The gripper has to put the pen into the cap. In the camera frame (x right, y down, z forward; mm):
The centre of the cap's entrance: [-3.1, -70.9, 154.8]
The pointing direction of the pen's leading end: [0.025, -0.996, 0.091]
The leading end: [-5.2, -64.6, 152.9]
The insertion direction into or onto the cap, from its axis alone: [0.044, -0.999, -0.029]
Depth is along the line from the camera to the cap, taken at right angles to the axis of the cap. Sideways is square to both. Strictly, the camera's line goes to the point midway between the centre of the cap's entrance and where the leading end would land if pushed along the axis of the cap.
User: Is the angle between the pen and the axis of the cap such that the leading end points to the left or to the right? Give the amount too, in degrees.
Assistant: 1° left

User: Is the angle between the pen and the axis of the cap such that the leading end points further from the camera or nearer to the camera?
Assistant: Further

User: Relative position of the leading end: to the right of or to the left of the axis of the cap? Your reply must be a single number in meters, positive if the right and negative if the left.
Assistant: -0.0019

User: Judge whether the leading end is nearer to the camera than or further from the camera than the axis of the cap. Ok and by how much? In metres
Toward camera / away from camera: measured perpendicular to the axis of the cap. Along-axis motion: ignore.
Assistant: 0.0020 m nearer
